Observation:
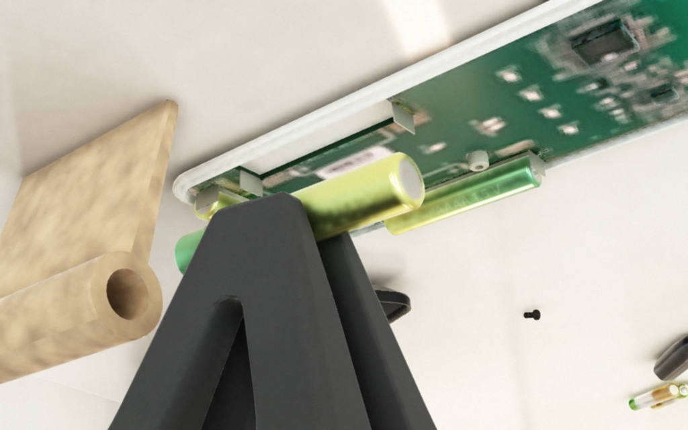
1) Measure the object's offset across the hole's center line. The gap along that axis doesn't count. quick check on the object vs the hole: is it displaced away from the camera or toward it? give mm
toward the camera, 2.2 mm

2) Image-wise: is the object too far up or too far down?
Too far up

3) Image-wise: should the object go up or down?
Down

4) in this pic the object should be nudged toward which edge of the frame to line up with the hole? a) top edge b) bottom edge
b
